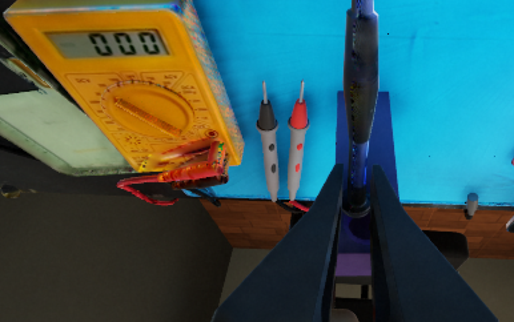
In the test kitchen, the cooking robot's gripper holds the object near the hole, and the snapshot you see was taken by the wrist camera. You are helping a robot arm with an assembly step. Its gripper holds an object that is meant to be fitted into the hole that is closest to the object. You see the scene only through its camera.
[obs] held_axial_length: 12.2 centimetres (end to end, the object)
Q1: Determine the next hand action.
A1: Swing the object's rear end 10.8° nearer to the camera, pivoting on its leading end. Shift the object 5.0 mm to the right and 1.5 mm nearer to the camera. Then push it straight in.
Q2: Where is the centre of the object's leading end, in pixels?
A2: [355, 205]
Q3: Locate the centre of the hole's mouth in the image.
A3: [366, 221]
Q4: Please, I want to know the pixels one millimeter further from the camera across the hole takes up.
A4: 2.2
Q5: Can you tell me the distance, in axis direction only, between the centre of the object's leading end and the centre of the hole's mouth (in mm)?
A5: 11.4 mm
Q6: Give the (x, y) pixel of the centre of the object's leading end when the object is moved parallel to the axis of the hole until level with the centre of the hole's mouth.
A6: [355, 217]
